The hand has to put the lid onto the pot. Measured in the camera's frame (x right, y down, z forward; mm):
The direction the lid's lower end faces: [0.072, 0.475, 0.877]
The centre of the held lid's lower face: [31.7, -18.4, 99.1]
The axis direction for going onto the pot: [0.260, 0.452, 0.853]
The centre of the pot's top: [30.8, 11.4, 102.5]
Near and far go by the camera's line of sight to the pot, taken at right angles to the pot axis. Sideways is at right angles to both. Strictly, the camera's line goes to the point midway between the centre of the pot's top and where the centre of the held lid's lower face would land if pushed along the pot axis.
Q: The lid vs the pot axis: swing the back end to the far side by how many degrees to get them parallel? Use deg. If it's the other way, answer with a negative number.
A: -2.2

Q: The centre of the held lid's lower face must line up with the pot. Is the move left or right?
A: left

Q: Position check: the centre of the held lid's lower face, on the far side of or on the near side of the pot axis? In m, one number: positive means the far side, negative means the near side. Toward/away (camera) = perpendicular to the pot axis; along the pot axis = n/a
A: 0.0252

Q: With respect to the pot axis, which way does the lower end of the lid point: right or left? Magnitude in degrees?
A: left, 10.7 degrees
